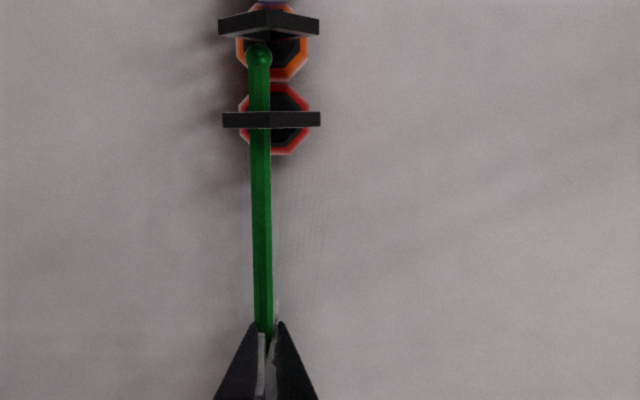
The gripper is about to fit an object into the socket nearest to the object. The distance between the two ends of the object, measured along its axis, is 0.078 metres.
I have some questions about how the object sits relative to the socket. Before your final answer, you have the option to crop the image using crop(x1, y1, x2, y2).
crop(110, 0, 340, 230)
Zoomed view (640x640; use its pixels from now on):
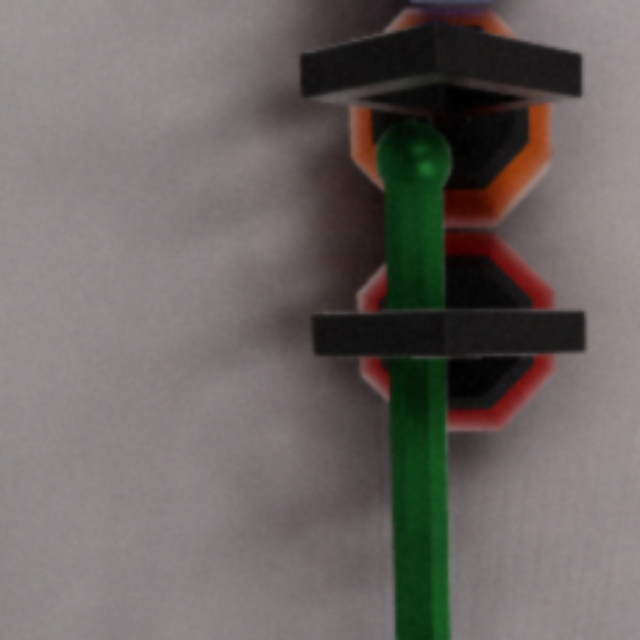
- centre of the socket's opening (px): [442, 97]
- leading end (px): [412, 121]
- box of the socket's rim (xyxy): [354, 81, 530, 112]
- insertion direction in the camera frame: [-0.01, -0.99, -0.17]
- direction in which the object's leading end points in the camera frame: [0.00, -0.99, -0.17]
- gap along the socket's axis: 1.1 mm
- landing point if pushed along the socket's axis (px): [411, 104]

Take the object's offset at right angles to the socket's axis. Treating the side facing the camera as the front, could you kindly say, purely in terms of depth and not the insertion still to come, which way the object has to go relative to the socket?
Toward the front

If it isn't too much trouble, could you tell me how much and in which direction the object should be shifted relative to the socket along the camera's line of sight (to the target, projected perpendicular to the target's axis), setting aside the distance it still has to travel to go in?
2.9 mm toward the camera

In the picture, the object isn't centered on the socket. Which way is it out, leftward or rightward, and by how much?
Leftward, 2.1 mm

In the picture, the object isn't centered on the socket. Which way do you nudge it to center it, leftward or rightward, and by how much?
Rightward, 2.1 mm
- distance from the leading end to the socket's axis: 3.6 mm
